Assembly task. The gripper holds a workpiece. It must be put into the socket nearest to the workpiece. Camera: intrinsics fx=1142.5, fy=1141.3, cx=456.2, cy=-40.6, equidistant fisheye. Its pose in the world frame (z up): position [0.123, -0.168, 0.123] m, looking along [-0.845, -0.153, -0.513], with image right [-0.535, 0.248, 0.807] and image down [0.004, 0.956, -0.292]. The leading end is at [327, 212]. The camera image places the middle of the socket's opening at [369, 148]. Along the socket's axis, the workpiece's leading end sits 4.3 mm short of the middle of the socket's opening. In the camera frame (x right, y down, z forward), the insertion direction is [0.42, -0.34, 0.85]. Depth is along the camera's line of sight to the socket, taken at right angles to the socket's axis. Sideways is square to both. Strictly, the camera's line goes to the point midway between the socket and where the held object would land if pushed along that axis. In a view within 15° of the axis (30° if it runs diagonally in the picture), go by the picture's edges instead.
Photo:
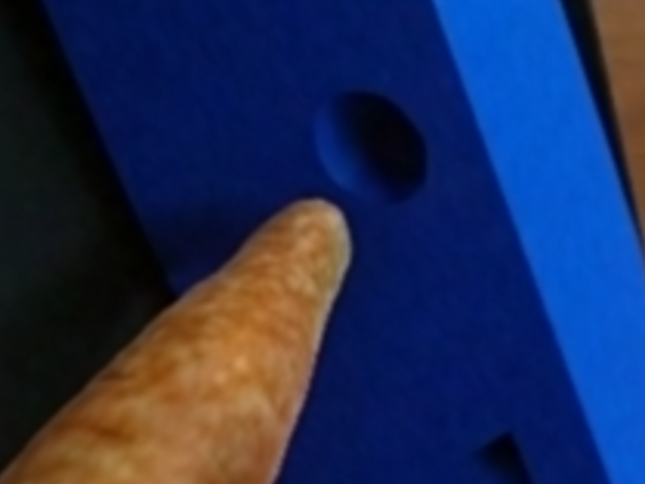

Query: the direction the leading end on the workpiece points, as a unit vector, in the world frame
[-0.88, -0.47, -0.08]

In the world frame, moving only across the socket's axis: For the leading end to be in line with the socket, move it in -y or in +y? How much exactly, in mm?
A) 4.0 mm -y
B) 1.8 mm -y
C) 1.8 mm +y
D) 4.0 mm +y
A

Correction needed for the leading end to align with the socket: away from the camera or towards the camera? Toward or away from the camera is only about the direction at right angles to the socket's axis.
Towards

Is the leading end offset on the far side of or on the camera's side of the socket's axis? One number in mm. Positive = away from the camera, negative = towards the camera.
6.8

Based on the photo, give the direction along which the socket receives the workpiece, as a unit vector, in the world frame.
[-0.94, -0.35, 0.00]

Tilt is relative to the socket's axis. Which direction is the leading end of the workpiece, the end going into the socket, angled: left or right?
left

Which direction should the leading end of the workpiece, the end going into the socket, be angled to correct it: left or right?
right
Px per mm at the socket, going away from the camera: 7.1
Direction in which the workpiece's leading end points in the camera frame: [0.29, -0.43, 0.86]
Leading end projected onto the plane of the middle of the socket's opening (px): [347, 192]
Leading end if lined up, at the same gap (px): [349, 168]
